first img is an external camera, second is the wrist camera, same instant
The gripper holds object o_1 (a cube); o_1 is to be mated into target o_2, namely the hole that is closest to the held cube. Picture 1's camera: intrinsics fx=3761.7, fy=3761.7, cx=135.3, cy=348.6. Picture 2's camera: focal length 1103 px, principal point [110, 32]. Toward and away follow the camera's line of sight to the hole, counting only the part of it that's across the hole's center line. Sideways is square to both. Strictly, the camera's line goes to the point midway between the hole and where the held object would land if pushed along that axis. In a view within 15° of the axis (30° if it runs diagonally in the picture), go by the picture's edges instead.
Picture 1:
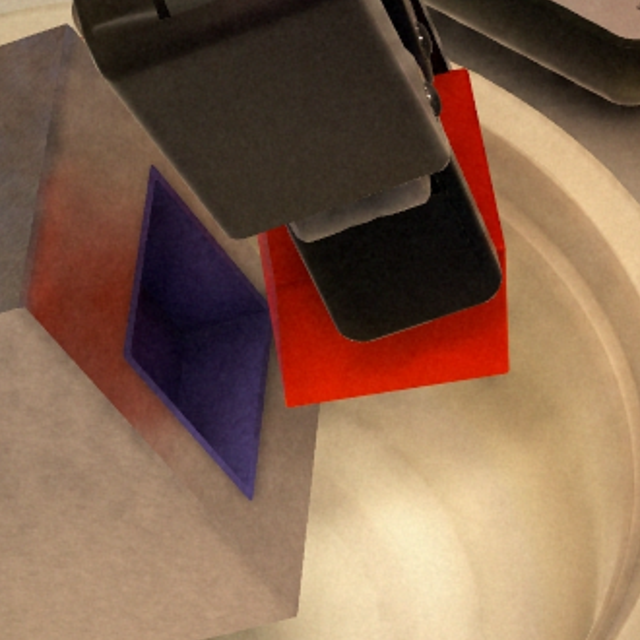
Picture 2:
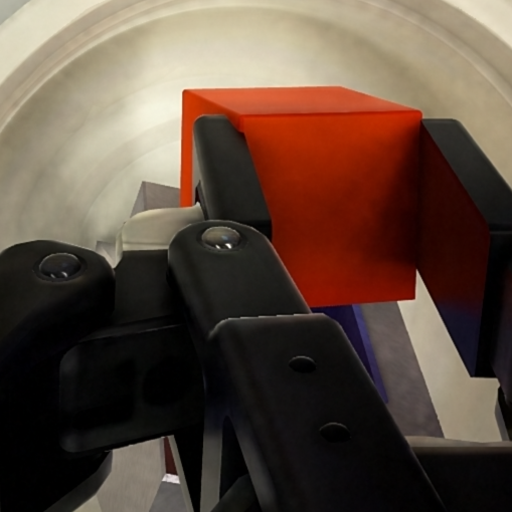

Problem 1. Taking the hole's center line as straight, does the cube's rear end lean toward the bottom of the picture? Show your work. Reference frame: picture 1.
Leading end at [265, 256]
20 mm back along its center line: [416, 234]
If it were straight, that would be at [400, 216]
The difference has a component of 21.3 px toward the bottom of the picture
At about 7.72 px/mm, that's 21.3 / 7.72 = 2.8 mm
Its rear end leans asin(2.8 / 20) = 8° that way, so its leading end points toward the top of the picture
So: yes

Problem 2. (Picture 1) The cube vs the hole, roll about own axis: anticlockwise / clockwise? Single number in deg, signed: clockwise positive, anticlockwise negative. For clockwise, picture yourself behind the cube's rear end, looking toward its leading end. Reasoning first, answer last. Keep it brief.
Across its leading end, its midline runs from [249, 167] to [280, 349]
Matched to the hole, that would run from [251, 178] to [279, 338]
So it's rolled about 9° anticlockwise
So: -9

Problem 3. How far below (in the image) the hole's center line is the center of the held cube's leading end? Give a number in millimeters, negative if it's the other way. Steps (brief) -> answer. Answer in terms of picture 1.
Leading end at [265, 256], hole at [201, 332]
Gap along the axis ≈ 13.2 mm
Pushed straight in, it lands at [178, 282]
Its miss has a component of 55.0 px toward the top of the picture
Scale that way ≈ 7.53 px/mm
Offset = 55.0 / 7.53 = 7.3 mm
So: -7.3

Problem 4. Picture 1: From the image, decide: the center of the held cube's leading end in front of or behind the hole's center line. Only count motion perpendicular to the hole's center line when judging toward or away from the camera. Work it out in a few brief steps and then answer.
Picture 1: leading end at [265, 256], hole at [201, 332]
Picture 2: leading end at [290, 279], hole at [277, 313]
Let g be the gap along the axis, d the offset away from picture 1's camera, and s the offset downward in picture 1
s ≈ -7.3 mm
In picture 1 it looks 10.7 mm out along the axis: 0.89 g + 0.45 d = 10.7
In picture 2 it looks -0.4 mm across the axis (right is positive): -0.93 d + 0.36 s = -0.4
Solving: g = 13.2 mm, d = -2.4 mm
So: in front

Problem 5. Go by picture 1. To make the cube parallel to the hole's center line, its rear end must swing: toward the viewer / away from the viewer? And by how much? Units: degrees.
toward, 27 degrees
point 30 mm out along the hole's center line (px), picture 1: [401, 275]
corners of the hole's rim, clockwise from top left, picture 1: [155, 177], [268, 312], [247, 488], [129, 354]
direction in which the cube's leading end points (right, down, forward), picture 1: [-0.99, 0.14, 0.00]
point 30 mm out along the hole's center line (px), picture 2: [338, 177]
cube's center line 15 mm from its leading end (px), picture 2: [291, 188]
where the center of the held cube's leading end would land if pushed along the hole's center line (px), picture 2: [264, 338]
